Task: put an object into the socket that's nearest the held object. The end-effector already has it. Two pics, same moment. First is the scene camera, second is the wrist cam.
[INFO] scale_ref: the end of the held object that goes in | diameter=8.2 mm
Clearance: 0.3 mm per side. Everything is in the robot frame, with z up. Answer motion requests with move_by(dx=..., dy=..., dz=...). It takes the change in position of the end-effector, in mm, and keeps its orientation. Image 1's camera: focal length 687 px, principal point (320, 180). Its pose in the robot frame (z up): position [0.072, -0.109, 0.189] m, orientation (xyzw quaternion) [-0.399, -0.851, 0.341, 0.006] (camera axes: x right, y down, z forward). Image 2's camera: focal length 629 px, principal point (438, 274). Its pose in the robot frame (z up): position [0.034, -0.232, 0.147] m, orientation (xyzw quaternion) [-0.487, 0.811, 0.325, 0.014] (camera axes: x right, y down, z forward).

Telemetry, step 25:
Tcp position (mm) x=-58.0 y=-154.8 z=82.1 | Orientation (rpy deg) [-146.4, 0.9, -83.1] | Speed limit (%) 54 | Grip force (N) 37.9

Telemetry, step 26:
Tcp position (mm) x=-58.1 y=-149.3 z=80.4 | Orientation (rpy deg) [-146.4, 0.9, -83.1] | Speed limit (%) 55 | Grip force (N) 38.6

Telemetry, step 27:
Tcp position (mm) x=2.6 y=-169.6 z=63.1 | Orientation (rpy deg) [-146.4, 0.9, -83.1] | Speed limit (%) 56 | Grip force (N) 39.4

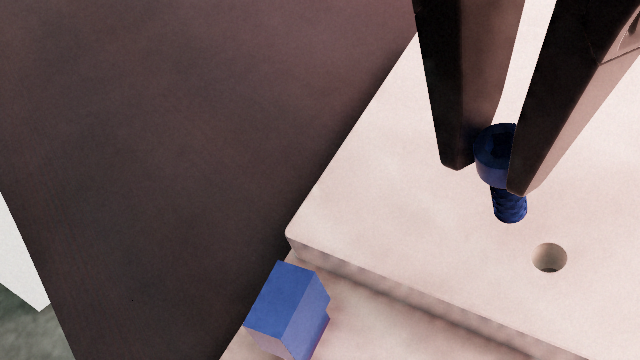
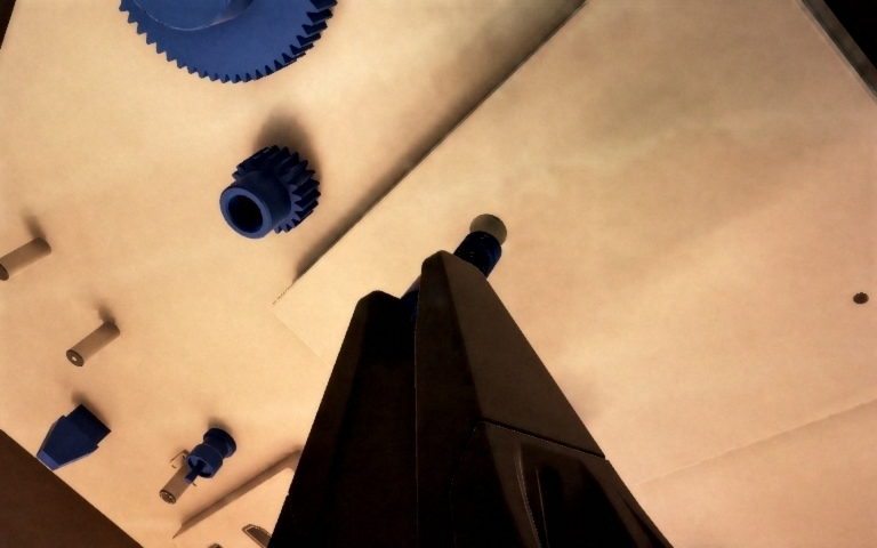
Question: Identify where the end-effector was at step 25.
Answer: x=-58.0 y=-154.8 z=82.1
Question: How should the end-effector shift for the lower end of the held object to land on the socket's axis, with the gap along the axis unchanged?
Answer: move_by(dx=-4.0, dy=8.1, dz=0.0)
